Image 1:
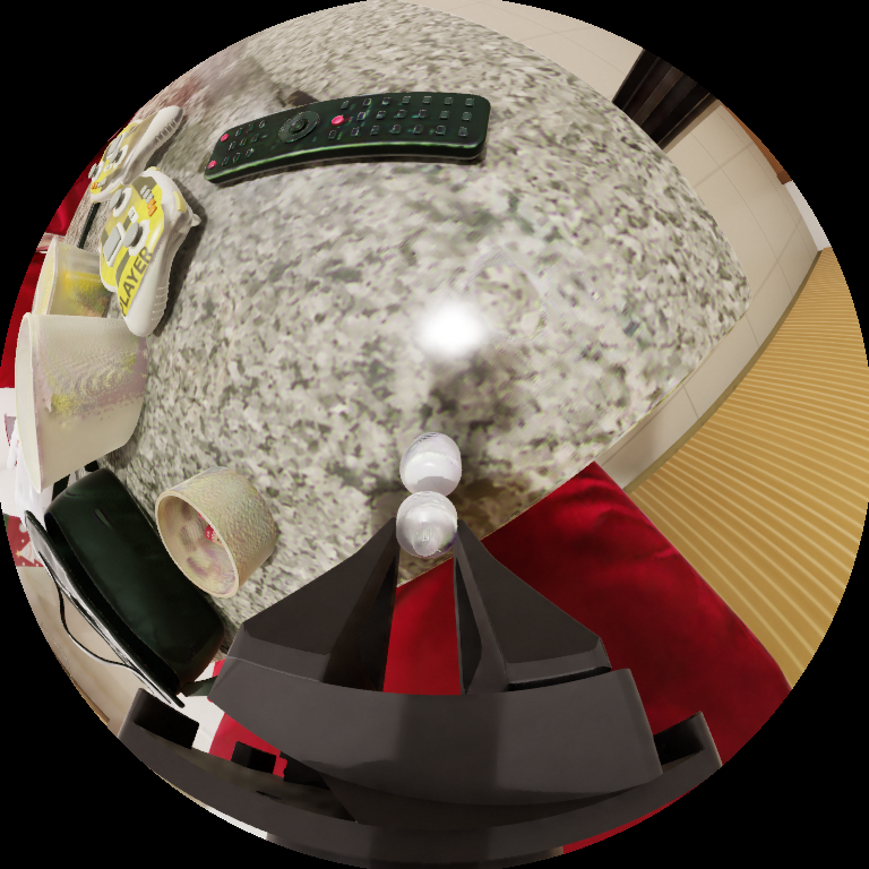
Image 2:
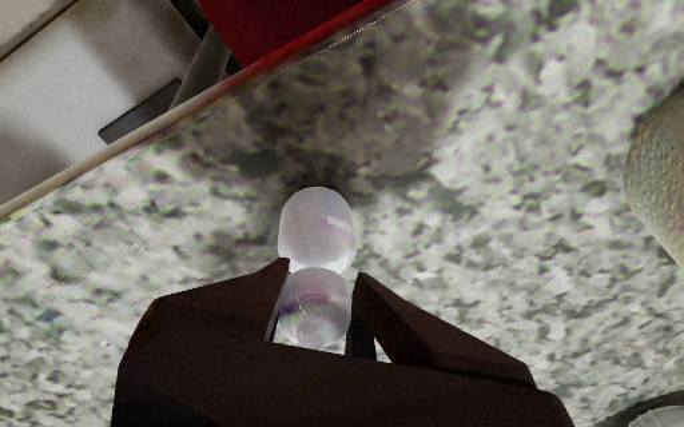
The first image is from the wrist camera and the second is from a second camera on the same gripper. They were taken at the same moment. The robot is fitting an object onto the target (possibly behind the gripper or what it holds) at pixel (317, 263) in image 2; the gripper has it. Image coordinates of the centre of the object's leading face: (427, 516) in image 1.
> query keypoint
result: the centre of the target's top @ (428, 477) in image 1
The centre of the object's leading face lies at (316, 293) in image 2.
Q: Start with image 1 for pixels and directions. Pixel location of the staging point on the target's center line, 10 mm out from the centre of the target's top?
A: (425, 486)
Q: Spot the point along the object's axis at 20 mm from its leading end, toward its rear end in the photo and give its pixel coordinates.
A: (425, 546)
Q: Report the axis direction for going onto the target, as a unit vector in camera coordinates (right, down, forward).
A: [0.09, -0.24, 0.97]
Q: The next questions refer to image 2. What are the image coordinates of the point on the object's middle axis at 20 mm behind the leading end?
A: (311, 341)
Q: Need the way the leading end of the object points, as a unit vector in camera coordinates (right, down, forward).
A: [0.02, -0.57, 0.82]
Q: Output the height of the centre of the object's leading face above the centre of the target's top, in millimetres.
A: 22.5 mm
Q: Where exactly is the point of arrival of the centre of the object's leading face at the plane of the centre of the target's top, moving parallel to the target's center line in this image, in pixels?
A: (315, 247)
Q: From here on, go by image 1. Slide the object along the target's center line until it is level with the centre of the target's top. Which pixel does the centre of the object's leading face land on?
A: (433, 492)
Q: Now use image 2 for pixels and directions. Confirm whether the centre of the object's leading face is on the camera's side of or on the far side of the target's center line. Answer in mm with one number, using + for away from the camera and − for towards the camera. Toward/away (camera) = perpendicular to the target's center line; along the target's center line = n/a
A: -7.3
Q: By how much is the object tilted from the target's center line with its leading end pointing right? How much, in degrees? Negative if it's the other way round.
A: 4
